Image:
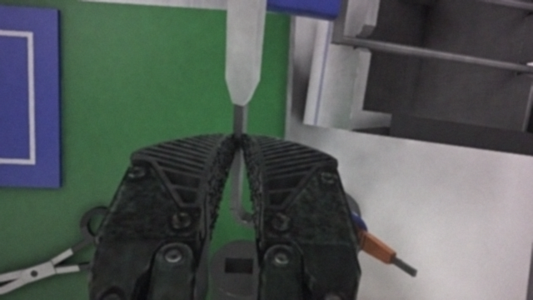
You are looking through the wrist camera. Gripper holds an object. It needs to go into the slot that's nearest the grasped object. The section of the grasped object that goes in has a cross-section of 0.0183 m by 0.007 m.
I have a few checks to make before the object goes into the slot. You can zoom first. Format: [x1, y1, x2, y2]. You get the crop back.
[170, 150, 310, 290]
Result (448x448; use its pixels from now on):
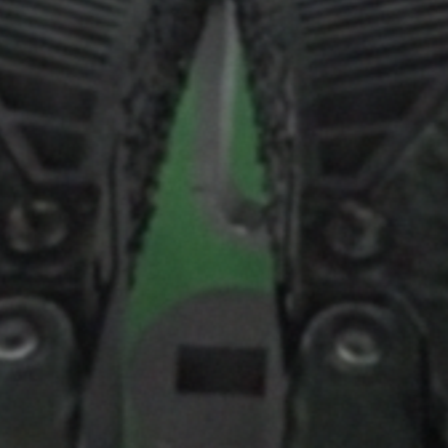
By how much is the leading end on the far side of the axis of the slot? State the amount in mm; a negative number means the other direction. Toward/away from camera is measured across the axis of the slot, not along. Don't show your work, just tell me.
4
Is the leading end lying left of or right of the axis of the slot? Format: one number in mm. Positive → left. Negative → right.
0
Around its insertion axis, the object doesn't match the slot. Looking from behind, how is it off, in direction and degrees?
Clockwise by 25°
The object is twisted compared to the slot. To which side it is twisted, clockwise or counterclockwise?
Clockwise
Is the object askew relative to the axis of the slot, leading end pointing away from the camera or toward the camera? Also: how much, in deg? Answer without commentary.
0°
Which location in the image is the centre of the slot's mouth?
(235, 370)
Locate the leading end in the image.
(246, 231)
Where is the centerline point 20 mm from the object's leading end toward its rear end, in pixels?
(253, 142)
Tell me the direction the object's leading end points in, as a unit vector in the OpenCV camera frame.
[-0.09, 0.80, 0.59]
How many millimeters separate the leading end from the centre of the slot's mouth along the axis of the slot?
32 mm
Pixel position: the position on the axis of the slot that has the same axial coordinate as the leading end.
(246, 248)
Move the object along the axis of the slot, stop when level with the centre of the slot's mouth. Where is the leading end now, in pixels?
(234, 353)
